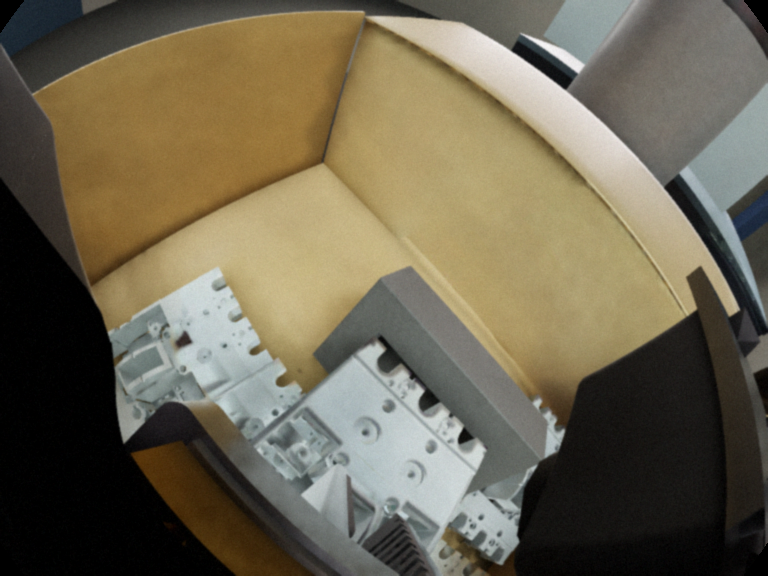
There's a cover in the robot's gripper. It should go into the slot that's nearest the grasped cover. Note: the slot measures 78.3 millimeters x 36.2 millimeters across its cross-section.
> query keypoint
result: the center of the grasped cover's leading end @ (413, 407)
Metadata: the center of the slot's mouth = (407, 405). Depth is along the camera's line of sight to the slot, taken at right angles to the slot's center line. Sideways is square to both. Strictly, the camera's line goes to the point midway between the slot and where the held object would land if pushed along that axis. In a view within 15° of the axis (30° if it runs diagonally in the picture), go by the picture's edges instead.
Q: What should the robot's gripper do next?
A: Tilt the cover's rear end 12° nearer to the camera, pivoting on its leading end. Shift the cover 3.3 mm to the left and 13.8 mm further from the camera. Then push it straight in.
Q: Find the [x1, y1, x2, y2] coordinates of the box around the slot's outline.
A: [342, 332, 477, 464]
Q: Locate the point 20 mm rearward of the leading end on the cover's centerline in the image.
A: (391, 435)
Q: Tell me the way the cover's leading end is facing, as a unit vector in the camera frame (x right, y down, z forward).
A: [0.54, -0.38, 0.75]
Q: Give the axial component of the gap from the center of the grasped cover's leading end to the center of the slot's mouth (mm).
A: 14.4 mm
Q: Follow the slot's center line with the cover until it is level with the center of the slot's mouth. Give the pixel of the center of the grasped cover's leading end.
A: (424, 392)
